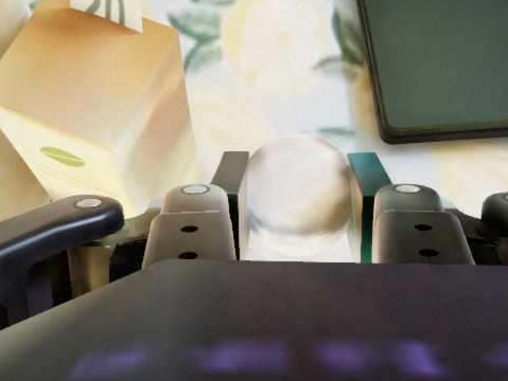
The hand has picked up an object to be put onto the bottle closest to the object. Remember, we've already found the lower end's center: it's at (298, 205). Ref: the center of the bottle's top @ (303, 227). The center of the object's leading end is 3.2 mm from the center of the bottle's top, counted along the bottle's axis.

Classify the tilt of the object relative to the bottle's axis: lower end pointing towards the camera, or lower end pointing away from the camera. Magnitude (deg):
5° away
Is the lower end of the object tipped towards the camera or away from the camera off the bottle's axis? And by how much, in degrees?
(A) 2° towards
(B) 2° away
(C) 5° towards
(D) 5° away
D
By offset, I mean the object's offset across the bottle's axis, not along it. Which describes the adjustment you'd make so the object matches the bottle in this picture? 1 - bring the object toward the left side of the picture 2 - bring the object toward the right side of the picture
2
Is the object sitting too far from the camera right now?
Yes
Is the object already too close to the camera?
No
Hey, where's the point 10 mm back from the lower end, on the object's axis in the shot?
(298, 191)
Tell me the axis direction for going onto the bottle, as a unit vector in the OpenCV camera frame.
[-0.01, 0.42, 0.91]
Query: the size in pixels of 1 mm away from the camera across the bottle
3.5
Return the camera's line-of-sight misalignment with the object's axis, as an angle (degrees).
20
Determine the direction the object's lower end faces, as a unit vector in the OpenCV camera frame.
[0.04, 0.36, 0.93]
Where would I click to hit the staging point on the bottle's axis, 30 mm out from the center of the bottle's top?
(313, 176)
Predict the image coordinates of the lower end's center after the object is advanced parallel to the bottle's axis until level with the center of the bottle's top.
(297, 210)
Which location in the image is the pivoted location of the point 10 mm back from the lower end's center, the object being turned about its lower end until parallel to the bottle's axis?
(300, 188)
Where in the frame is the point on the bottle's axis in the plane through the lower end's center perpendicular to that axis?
(304, 223)
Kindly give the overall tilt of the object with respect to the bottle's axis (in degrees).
5
